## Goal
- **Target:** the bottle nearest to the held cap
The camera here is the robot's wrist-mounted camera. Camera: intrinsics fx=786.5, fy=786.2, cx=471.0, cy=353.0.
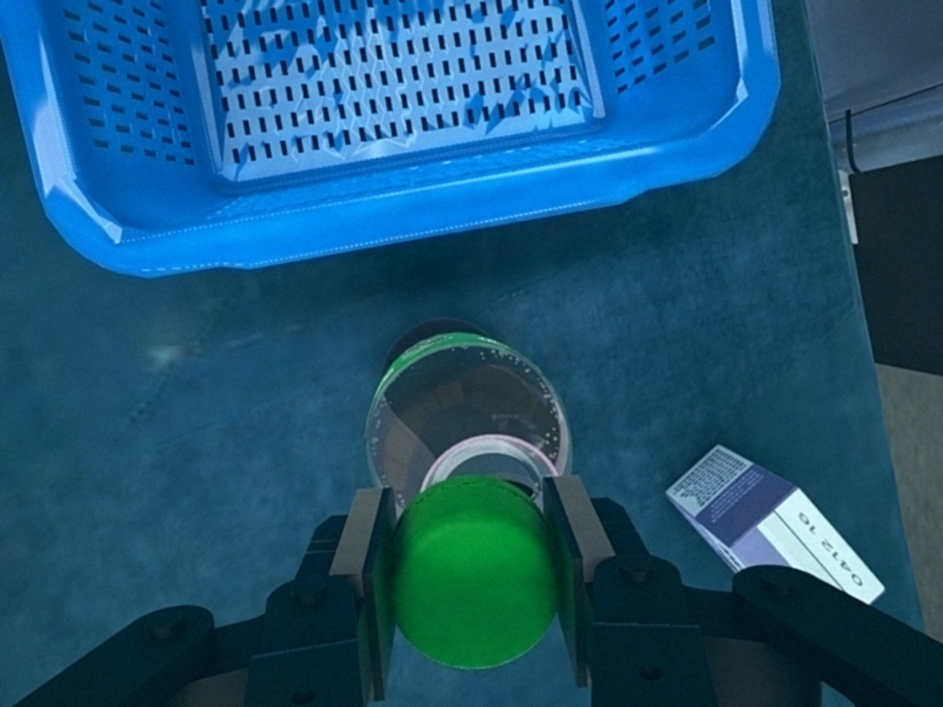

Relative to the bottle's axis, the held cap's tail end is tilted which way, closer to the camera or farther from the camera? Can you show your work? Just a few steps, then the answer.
If it were straight, the held cap would be seen about 21° from end-on
It's seen about 27° from end-on
Its tail end leans 27 - 21 = 6° farther from the camera, so its leading end points closer to the camera
Answer: farther

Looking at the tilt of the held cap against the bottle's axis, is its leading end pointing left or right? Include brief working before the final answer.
Leading end at (471, 550)
10 mm back along its center line: (473, 576)
If it were straight, that would be at (476, 569)
The difference has a component of 4.7 px left
At about 5.63 px/mm, that's 4.7 / 5.63 = 0.8 mm
Its tail end leans asin(0.8 / 10) = 5° that way, so its leading end points right
Answer: right

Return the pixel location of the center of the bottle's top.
(501, 532)

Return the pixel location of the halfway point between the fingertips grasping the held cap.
(472, 541)

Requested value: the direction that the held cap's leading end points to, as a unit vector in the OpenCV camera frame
[-0.03, -0.22, 0.97]

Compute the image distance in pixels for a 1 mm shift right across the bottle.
4.9

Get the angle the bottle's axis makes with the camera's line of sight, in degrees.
20°

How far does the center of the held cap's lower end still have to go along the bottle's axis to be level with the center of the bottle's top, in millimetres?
9.0 mm

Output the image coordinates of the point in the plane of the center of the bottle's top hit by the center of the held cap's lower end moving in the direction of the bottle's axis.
(467, 534)

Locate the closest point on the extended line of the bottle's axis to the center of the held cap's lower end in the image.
(507, 547)
